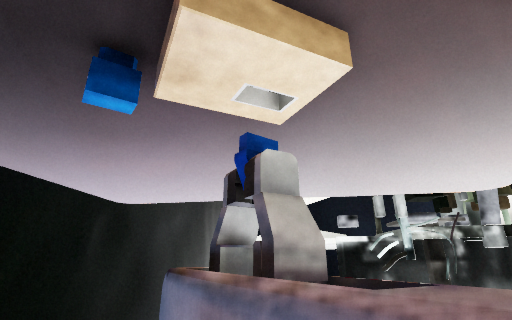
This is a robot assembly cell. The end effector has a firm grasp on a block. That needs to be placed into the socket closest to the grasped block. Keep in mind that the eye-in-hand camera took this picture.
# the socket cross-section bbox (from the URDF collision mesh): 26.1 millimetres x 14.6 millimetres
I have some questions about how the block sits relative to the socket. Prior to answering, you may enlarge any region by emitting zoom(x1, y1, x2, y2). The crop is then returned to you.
zoom(200, 30, 350, 180)
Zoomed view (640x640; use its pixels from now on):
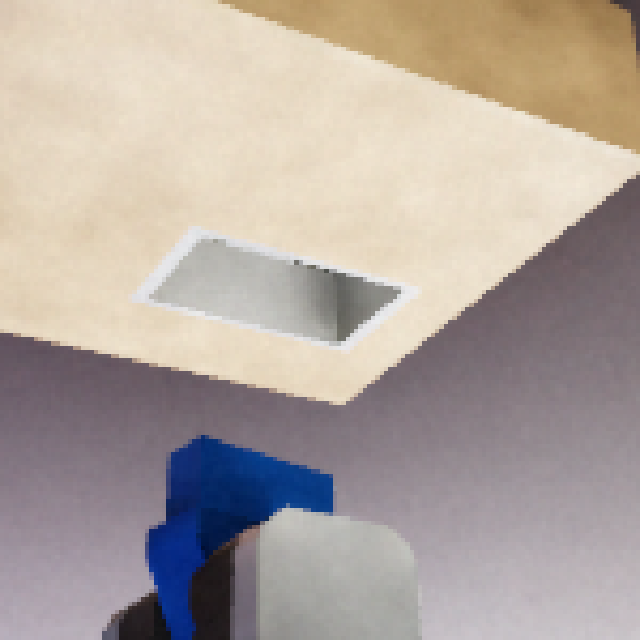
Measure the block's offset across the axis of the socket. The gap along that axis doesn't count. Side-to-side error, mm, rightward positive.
-3.0 mm
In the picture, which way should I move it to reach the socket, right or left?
right
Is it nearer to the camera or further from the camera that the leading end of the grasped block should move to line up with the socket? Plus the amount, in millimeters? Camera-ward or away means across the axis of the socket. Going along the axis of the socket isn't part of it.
Nearer, 0.5 mm
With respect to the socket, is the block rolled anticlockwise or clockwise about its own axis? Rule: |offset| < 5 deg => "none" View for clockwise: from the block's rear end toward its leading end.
Clockwise
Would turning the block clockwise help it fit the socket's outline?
No.
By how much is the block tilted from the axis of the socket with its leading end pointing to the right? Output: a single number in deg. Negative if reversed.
1
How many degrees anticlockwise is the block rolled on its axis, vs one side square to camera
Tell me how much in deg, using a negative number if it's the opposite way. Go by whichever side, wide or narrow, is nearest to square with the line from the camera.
-35
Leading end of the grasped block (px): [252, 465]
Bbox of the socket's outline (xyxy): [146, 233, 405, 346]
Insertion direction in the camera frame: [-0.01, -0.94, 0.33]
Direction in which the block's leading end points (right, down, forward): [0.01, -0.94, 0.34]
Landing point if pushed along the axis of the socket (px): [249, 297]
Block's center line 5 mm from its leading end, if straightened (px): [253, 507]
